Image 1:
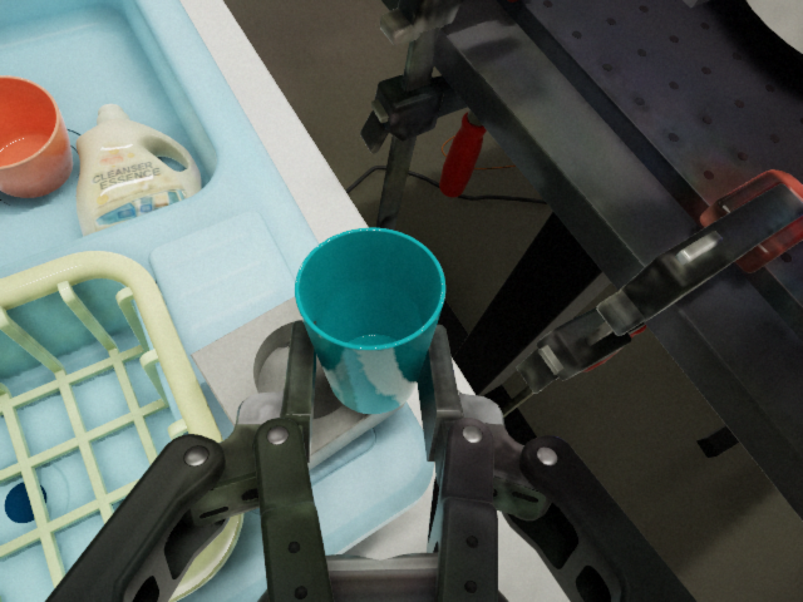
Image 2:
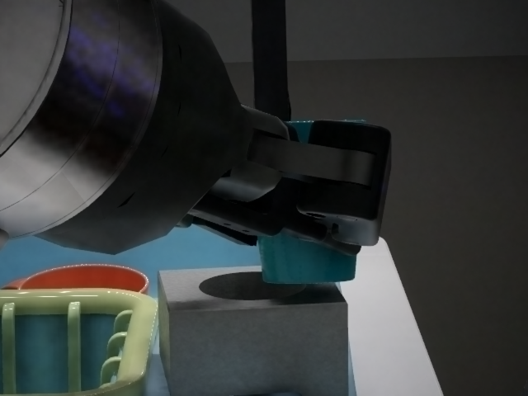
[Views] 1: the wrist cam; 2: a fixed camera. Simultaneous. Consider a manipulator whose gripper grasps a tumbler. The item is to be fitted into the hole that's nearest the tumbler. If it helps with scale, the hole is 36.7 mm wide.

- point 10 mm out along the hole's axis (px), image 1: [306, 359]

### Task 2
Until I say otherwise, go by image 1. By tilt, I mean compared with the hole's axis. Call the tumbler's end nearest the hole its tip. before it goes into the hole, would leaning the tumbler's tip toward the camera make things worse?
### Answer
yes
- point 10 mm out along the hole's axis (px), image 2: [252, 257]
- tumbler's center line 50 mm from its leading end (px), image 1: [370, 290]
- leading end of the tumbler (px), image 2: [309, 280]
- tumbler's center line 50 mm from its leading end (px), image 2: [305, 131]
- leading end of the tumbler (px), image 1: [373, 373]
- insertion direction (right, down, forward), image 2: [0.02, 0.97, 0.23]
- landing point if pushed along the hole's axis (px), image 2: [309, 295]
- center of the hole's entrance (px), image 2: [252, 285]
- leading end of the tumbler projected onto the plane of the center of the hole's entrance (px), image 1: [372, 378]

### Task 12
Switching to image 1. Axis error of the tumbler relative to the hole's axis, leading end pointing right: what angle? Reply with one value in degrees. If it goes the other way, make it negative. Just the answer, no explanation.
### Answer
6.8
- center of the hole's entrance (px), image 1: [306, 368]
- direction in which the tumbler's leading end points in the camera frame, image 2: [0.03, 1.00, 0.02]
